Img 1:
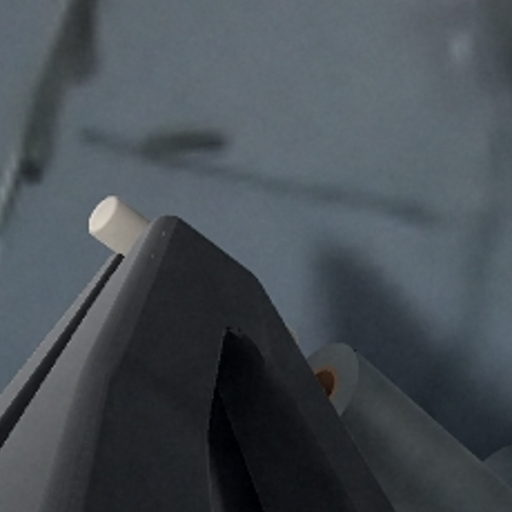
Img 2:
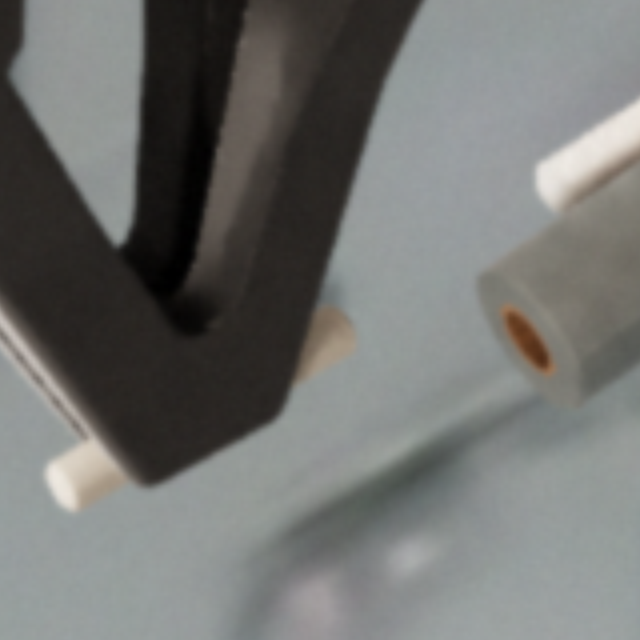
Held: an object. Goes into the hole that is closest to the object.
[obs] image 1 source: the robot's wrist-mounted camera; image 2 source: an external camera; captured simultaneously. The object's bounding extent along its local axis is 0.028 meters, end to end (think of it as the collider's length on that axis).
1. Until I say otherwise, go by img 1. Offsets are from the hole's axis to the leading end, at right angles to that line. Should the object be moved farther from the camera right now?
Yes

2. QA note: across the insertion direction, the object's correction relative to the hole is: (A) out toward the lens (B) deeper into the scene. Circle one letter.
B

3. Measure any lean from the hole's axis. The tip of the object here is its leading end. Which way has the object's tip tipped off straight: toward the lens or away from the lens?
Away from the lens, by 5°.

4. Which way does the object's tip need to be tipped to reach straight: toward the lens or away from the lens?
Toward the lens, by 5°.

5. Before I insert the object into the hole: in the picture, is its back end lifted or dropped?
Dropped
